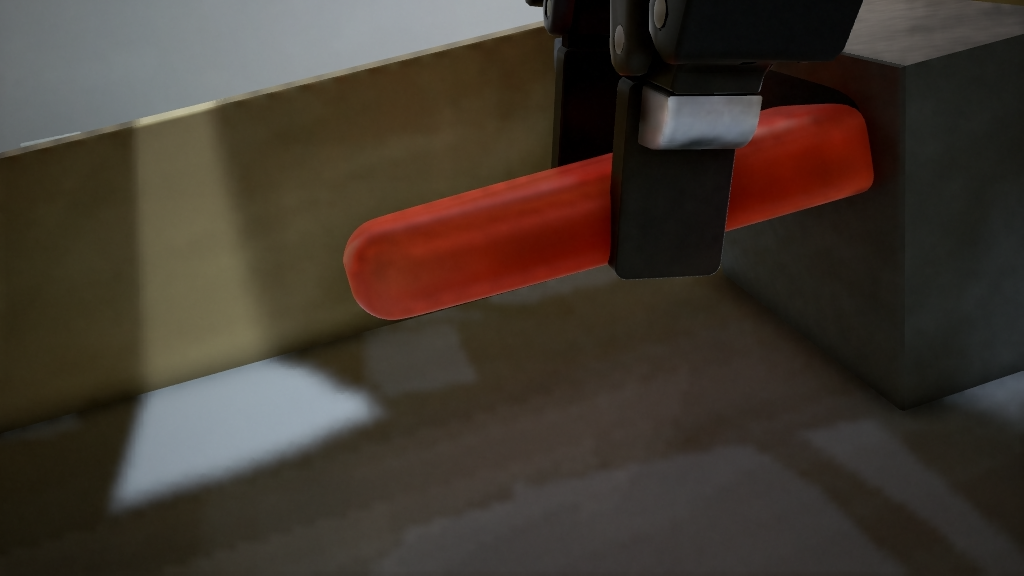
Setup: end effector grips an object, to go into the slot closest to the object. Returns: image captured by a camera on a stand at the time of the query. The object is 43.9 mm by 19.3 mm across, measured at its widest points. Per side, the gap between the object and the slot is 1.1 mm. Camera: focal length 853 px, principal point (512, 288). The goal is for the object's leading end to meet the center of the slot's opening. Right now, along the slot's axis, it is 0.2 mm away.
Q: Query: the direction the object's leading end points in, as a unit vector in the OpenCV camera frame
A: [0.95, -0.28, 0.14]
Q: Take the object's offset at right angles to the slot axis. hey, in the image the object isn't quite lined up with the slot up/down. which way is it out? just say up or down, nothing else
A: down
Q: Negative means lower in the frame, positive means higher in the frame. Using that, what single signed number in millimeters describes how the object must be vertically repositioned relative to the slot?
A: +5.6 mm
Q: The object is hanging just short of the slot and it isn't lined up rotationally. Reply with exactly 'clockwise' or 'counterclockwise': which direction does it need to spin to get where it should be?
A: clockwise
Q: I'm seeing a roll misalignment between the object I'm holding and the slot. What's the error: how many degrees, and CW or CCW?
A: 13° CCW
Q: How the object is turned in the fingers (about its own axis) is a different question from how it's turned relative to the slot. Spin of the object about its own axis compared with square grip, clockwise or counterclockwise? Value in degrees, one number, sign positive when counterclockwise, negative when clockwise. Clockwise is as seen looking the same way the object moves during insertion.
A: 12
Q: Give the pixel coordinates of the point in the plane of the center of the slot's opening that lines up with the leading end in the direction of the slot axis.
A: (815, 146)
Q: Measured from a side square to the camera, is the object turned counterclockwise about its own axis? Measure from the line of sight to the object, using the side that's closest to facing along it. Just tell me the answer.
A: no
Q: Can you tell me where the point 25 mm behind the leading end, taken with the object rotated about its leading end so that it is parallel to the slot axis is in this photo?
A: (711, 176)
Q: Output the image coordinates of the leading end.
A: (814, 147)
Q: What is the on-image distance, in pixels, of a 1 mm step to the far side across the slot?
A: 2.3
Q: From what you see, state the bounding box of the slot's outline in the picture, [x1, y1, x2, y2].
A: [749, 68, 863, 187]
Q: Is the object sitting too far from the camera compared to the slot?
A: No
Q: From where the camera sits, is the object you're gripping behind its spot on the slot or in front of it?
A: In front
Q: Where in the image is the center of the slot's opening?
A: (801, 124)
